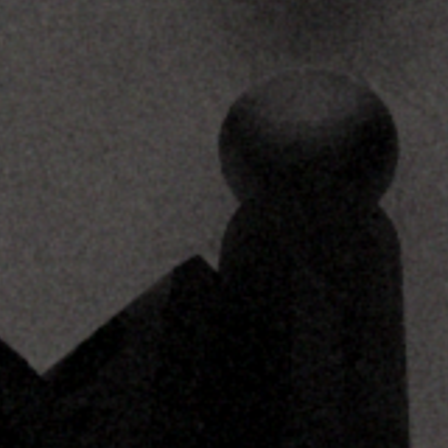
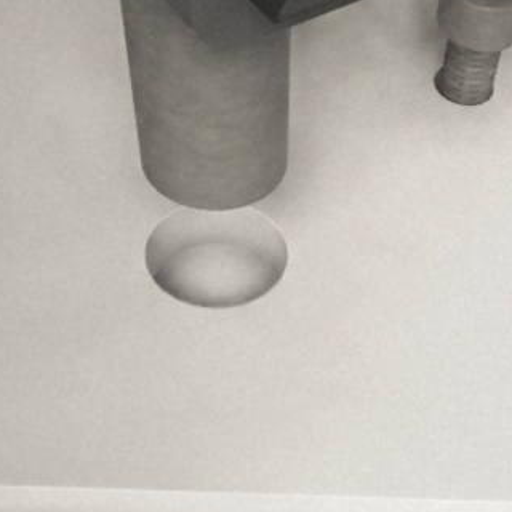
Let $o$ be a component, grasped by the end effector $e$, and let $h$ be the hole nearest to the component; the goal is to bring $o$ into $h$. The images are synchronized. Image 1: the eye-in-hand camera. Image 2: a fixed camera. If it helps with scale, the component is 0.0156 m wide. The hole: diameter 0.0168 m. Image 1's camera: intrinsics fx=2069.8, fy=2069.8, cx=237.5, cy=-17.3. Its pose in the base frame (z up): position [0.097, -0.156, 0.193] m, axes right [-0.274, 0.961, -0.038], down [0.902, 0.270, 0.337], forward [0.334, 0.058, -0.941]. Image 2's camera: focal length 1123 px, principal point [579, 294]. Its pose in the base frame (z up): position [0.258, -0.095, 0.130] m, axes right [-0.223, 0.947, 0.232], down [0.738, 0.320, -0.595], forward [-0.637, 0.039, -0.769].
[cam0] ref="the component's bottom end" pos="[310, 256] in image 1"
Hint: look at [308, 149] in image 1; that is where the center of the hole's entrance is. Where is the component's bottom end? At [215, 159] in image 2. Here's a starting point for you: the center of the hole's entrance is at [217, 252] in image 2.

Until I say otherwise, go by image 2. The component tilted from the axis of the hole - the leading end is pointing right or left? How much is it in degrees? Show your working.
Leading end at [215, 159]
10 mm back along its center line: [212, 95]
If it were straight, that would be at [214, 94]
The difference has a component of 1.8 px left
At about 10.03 px/mm, that's 1.8 / 10.03 = 0.2 mm
Its back end leans asin(0.2 / 10) = 1° that way, so its leading end points right
=> 1 degree right
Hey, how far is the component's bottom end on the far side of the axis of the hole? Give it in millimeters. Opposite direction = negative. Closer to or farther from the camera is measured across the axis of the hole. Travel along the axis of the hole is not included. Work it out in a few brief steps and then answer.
Image 2: leading end at [215, 159], hole at [217, 252]
Image 1: leading end at [310, 256], hole at [308, 149]
Let g be the gap along the axis, d the offset away from image 2's camera, and s the offset to the right in image 2
s ≈ 0.1 mm
In image 2 it looks 10.3 mm out along the axis: 0.62 g + 0.78 d = 10.3
In image 1 it looks 9.1 mm out along the axis: 0.41 g - 0.9 d - 0.15 s = 9.1
Solving: g = 18.7 mm, d = -1.6 mm
=> -1.6
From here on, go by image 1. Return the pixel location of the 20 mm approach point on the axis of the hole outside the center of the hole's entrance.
[307, 246]
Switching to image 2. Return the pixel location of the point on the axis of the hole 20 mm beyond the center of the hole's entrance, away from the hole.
[214, 140]
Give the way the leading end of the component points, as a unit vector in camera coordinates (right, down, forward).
[-0.22, 0.58, 0.78]
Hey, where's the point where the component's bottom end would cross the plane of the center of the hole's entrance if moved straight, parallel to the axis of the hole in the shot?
[218, 262]
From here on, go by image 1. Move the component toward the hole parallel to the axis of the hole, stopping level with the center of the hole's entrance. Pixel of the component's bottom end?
[311, 165]
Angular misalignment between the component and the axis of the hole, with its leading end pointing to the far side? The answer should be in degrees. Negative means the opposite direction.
-1
